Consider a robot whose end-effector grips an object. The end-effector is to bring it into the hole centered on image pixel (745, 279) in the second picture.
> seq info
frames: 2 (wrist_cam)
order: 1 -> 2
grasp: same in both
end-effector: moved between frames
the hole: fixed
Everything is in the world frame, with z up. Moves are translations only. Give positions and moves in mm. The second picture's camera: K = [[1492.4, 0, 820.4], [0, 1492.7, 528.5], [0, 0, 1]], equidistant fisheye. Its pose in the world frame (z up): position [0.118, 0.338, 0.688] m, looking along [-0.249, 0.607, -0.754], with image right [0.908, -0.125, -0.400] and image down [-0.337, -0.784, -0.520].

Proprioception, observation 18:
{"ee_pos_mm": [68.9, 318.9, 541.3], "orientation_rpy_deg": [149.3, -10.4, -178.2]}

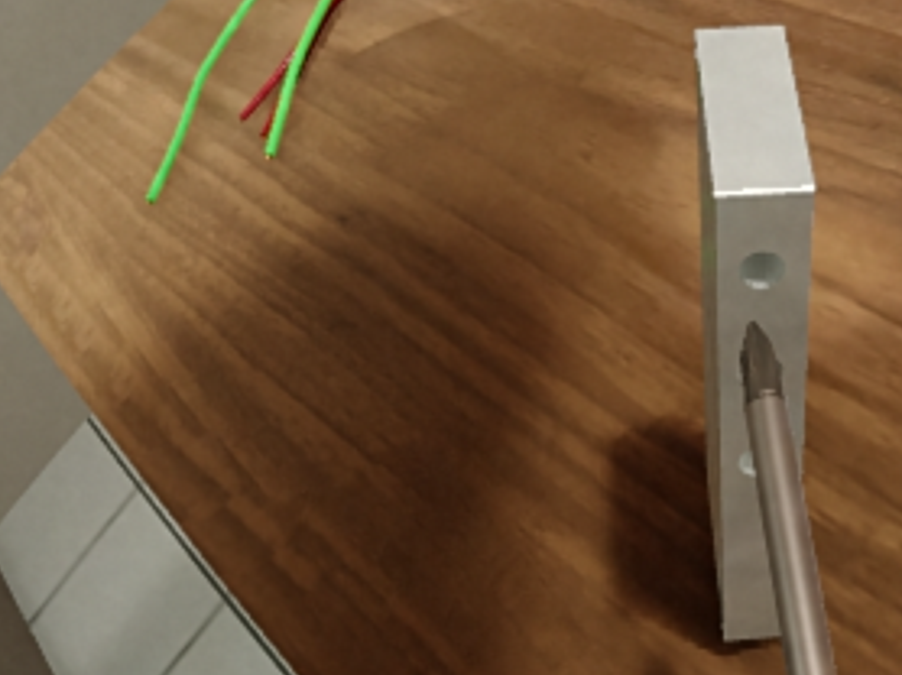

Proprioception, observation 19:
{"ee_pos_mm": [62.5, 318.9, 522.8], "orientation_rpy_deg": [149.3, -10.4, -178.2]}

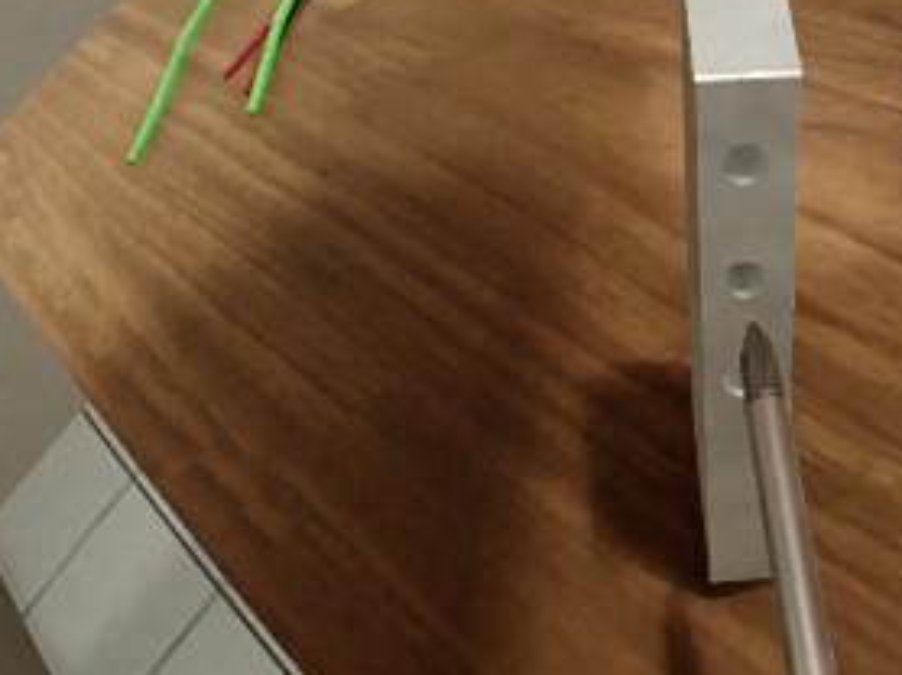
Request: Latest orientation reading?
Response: [149.3, -10.4, -178.2]
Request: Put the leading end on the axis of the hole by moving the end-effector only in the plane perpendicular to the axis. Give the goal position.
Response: [62.5, 318.9, 522.7]
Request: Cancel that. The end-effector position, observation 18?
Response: [68.9, 318.9, 541.3]
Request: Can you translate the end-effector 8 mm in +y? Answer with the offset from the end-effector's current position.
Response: [0.0, 8.0, 0.0]
